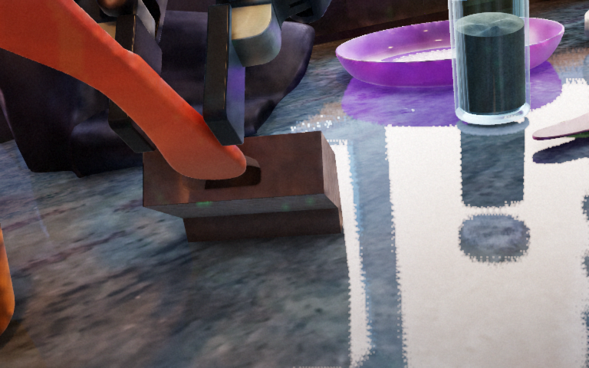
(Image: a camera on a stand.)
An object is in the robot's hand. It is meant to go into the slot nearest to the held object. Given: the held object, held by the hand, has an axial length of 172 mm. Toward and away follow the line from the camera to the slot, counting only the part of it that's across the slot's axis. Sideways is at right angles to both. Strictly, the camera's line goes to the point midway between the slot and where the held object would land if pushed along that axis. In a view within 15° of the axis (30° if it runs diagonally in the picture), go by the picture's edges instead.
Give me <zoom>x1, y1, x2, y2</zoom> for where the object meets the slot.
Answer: <zoom>120, 80, 320, 280</zoom>
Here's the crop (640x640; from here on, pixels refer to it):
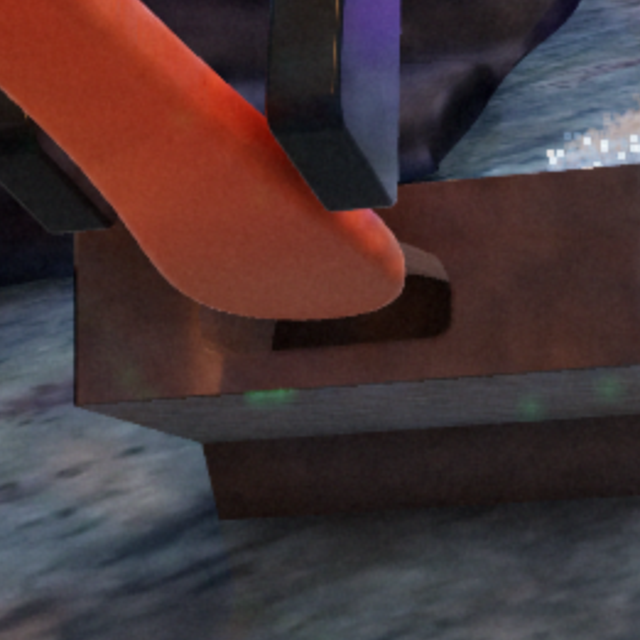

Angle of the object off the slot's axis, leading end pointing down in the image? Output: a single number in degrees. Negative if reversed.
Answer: +4

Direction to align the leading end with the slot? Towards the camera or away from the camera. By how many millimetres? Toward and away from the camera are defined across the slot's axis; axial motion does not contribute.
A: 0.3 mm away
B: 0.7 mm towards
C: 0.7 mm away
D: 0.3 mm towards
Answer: C

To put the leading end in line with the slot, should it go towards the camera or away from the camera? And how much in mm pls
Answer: 0.7 mm away
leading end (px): x=327, y=286
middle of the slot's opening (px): x=323, y=288
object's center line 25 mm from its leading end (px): x=255, y=221
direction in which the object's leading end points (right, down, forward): [0.18, 0.24, 0.95]

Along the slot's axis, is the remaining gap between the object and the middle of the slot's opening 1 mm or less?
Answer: yes
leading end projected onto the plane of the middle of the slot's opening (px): x=330, y=288
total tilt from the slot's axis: 5°
